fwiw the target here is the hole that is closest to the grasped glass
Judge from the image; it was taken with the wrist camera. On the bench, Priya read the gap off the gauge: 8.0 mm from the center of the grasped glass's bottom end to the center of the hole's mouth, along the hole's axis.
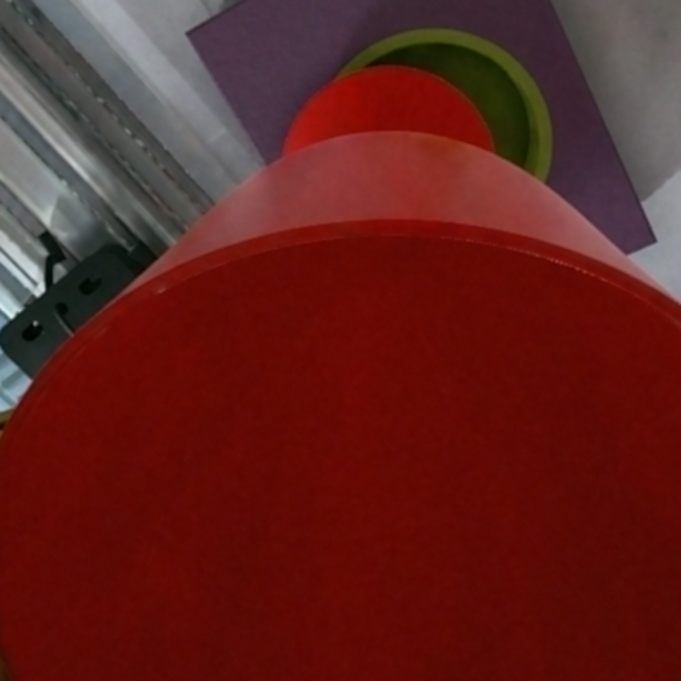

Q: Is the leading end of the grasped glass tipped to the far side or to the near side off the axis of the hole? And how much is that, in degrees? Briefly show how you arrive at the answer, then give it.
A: If it were straight, the grasped glass would be seen about 16° from end-on
It's seen about 15° from end-on
Its back end leans 16 - 15 = 1° to the near side, so its leading end points to the far side
Final answer: 1 degree to the far side
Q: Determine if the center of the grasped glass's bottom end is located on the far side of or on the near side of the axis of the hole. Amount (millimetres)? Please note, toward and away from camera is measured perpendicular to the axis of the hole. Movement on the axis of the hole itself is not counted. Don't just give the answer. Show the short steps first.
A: Leading end at (388,173), hole at (430,151)
Gap along the axis ≈ 8.0 mm
Pushed straight in, it lands at (388,167)
Its miss has a component of 11.7 px to the far side
Scale that way ≈ 2.63 px/mm
Offset = 11.7 / 2.63 = 4.4 mm
Final answer: 4.4 mm to the far side
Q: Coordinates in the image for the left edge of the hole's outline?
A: (325,162)
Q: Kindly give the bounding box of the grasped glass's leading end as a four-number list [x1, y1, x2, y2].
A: [282, 66, 495, 271]
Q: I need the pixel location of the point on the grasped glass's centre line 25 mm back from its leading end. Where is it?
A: (388,194)
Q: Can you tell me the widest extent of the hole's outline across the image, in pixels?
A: 216
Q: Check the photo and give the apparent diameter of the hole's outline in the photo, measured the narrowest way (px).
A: 206
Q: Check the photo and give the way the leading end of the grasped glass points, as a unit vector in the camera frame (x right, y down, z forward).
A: [0.04, -0.27, 0.96]
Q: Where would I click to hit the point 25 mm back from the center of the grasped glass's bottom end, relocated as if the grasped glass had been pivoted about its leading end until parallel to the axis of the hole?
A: (387,195)
